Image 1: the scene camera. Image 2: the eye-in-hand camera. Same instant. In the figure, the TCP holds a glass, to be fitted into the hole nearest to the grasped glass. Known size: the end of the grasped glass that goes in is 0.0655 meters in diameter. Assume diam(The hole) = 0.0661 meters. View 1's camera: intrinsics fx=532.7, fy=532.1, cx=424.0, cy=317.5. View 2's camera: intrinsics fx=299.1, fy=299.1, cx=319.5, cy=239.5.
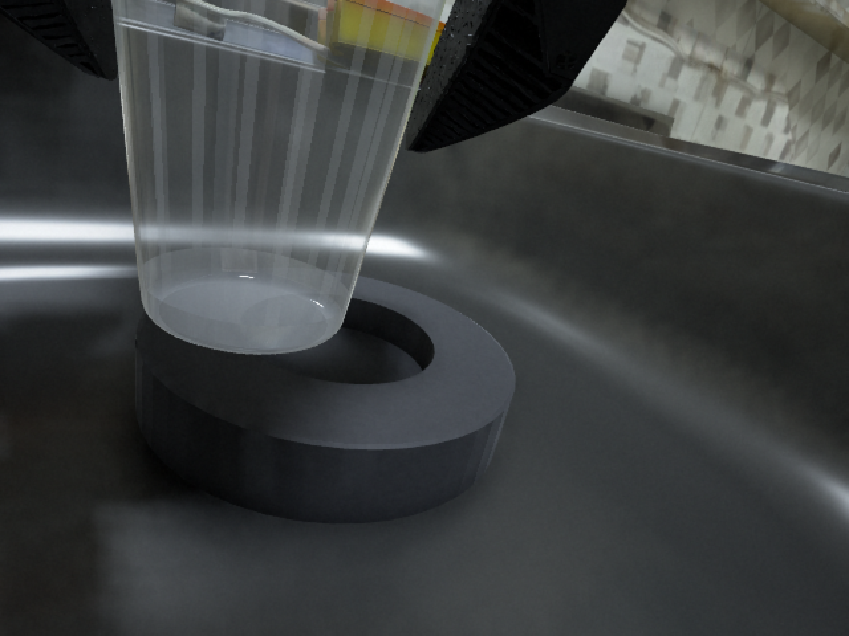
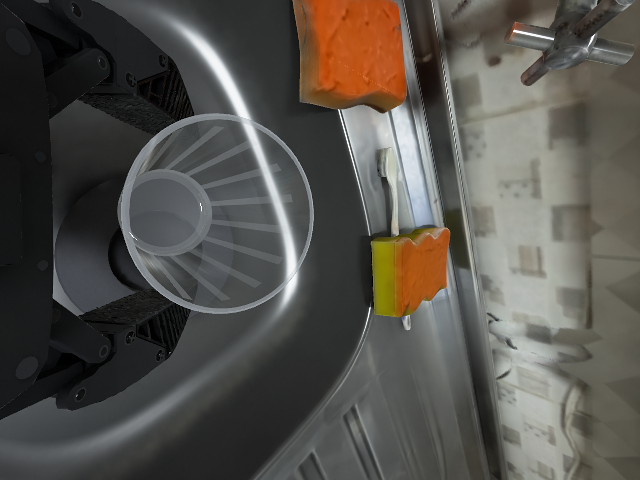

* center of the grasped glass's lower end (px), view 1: x=247, y=313
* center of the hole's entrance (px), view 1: x=340, y=332
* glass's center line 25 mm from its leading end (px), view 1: x=255, y=243
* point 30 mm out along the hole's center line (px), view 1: x=355, y=249
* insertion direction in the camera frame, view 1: [-0.22, 0.90, 0.38]
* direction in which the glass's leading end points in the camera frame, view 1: [-0.23, 0.90, 0.37]
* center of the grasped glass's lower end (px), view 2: x=165, y=213
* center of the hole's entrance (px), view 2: x=159, y=252
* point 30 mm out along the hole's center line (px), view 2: x=169, y=257
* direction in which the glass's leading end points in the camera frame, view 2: [-0.65, -0.08, 0.76]
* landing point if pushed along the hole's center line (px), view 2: x=165, y=213
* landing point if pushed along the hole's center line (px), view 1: x=247, y=315
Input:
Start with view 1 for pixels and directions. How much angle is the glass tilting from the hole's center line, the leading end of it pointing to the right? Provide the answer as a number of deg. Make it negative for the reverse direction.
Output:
-1
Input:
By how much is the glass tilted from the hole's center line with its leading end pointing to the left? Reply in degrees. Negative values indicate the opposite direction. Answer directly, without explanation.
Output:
1
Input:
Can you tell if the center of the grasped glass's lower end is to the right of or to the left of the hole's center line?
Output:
left
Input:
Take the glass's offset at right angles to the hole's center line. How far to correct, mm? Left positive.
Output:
-31 mm
